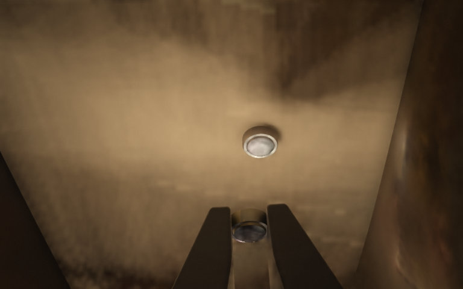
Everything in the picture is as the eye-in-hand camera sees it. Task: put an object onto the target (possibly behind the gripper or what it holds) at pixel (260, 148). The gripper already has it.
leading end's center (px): (248, 219)
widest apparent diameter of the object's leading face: 42 px
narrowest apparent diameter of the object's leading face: 24 px
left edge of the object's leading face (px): (227, 221)
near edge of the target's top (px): (259, 135)
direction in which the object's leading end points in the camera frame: [-0.03, -0.74, 0.67]
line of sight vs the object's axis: 56.6°
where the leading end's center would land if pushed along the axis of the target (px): (245, 142)

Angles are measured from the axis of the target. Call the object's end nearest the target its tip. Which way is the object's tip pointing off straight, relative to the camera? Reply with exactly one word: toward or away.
toward

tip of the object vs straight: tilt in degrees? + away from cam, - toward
-4.2°

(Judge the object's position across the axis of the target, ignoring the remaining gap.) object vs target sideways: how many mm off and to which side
4 mm, left

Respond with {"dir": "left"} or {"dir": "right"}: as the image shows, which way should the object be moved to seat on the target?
{"dir": "right"}

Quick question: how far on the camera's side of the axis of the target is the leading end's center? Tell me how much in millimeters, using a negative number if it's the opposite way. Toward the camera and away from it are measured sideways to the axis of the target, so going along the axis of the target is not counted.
2

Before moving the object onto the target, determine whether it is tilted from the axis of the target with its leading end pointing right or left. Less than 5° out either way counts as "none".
none
